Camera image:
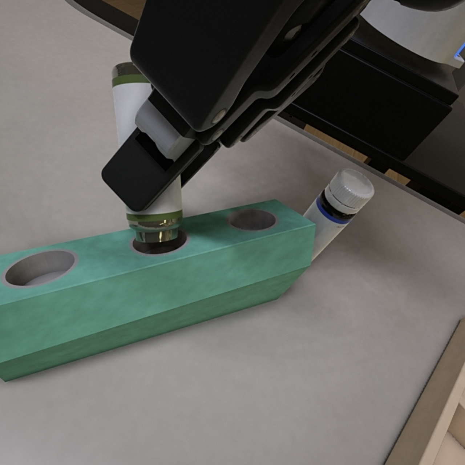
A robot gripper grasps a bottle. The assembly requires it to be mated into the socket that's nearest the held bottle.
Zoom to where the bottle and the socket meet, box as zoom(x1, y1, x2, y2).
zoom(60, 40, 320, 300)
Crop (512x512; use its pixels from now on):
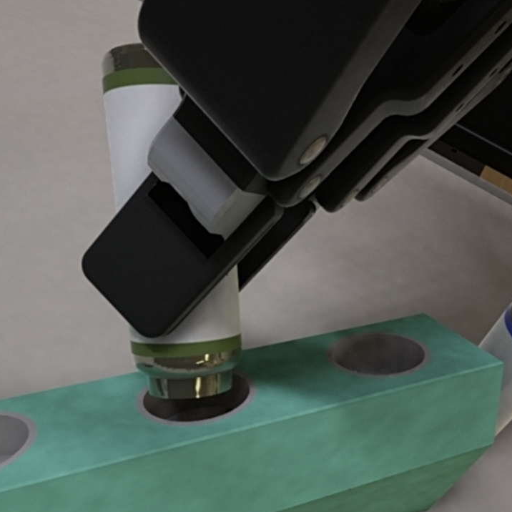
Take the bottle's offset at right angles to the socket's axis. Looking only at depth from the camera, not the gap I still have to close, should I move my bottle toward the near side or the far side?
Toward the far side.
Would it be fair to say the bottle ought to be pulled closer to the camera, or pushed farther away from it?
pushed
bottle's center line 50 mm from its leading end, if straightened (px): (156, 156)
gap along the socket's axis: 4 mm
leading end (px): (191, 388)
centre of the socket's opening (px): (197, 393)
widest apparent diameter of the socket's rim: 108 px
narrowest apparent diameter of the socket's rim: 50 px
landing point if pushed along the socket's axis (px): (193, 402)
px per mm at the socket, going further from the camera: 2.0
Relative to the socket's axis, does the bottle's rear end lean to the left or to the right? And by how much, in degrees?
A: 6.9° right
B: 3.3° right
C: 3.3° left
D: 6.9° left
B
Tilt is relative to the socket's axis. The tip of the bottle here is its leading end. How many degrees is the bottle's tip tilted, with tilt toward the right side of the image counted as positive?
-3.3°
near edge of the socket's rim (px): (201, 420)
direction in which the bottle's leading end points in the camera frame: [0.03, 0.97, 0.22]
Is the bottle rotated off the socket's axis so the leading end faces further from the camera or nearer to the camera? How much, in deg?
nearer, 15.3°
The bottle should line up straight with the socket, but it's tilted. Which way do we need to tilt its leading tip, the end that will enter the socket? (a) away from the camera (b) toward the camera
a
